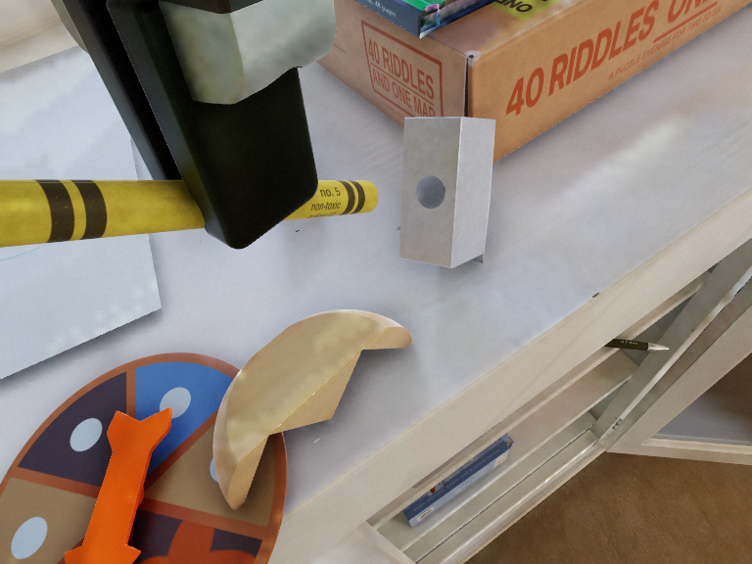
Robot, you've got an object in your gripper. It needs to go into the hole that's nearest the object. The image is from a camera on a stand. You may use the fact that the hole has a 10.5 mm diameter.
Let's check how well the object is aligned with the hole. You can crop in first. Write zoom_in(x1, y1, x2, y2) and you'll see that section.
zoom_in(300, 80, 490, 270)
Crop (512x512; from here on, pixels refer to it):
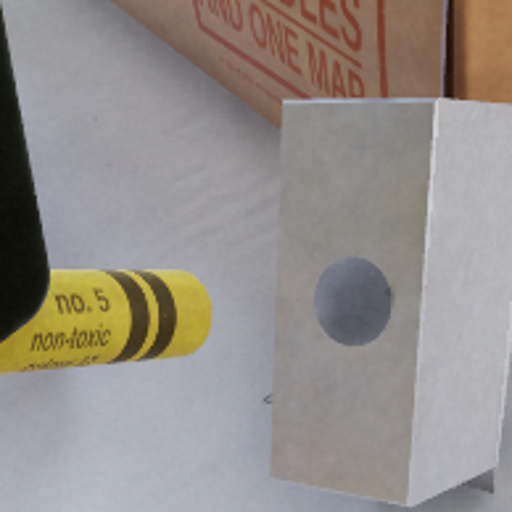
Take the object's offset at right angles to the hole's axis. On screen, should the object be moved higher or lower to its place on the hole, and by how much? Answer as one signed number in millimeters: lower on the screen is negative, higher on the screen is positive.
-1.8 mm
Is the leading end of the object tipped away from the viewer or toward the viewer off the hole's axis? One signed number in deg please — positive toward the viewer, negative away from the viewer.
-2
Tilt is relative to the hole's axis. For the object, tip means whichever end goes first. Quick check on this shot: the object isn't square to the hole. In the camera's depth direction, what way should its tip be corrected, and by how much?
Toward the camera, 2°
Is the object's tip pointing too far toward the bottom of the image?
Yes
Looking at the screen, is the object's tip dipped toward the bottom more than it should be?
Yes
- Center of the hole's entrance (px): [352, 302]
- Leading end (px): [179, 313]
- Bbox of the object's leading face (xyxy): [145, 270, 214, 357]
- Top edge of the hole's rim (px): [345, 257]
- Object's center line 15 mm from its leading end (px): [77, 318]
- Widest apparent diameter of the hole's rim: 90 px
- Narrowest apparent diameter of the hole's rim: 77 px
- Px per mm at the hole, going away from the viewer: 7.4
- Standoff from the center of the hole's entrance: 34.5 mm
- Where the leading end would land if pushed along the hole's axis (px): [357, 285]
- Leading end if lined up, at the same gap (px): [174, 334]
